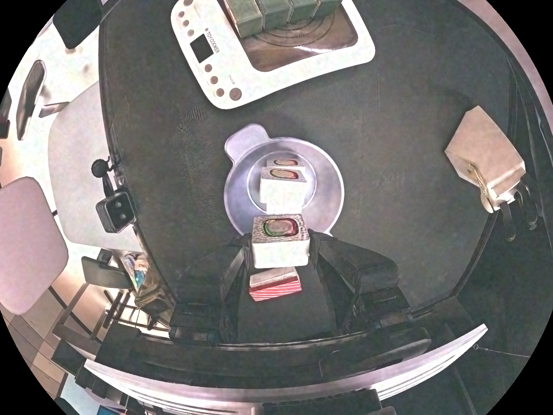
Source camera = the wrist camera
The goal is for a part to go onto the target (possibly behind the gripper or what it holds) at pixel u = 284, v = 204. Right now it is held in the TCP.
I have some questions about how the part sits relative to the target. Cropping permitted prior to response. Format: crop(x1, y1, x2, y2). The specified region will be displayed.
crop(220, 170, 320, 270)
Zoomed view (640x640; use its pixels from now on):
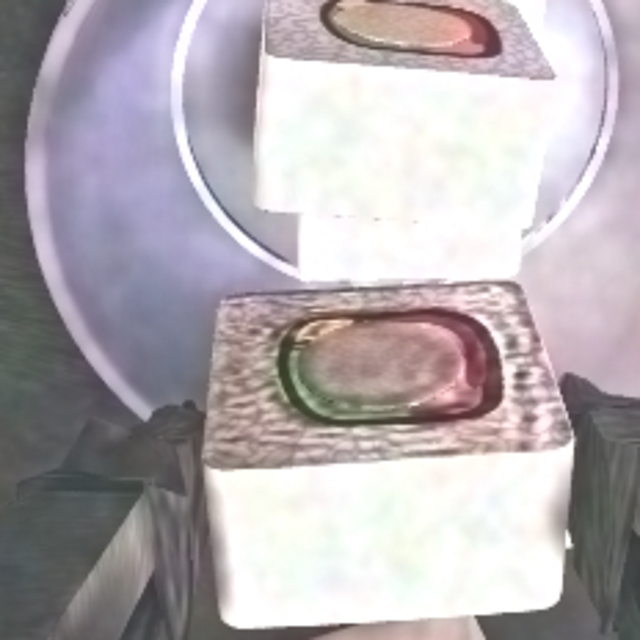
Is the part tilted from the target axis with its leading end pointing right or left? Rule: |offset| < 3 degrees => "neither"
neither
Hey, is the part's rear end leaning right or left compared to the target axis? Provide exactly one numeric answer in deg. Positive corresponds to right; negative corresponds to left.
0
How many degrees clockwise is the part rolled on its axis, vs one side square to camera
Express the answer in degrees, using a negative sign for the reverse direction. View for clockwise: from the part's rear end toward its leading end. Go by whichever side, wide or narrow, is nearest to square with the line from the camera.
+5
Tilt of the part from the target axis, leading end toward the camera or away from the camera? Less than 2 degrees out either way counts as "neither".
neither
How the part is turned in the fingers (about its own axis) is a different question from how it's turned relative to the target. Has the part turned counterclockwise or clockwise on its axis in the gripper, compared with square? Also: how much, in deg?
1 degree counterclockwise
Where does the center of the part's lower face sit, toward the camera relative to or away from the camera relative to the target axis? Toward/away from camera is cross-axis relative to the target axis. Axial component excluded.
Toward
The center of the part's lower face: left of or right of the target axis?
Left
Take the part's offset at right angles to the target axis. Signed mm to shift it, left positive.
-9 mm
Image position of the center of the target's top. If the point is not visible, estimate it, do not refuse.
(413, 222)
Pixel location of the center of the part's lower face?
(372, 358)
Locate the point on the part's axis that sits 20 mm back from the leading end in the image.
(384, 449)
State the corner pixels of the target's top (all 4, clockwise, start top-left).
(300, 163), (527, 159), (519, 278), (302, 283)
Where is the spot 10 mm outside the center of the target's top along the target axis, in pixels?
(419, 250)
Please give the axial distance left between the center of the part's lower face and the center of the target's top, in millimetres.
49
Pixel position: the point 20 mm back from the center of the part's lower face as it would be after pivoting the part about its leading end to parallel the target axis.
(384, 451)
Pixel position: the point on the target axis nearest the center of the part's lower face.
(448, 386)
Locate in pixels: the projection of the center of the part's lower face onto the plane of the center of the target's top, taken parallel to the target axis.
(352, 197)
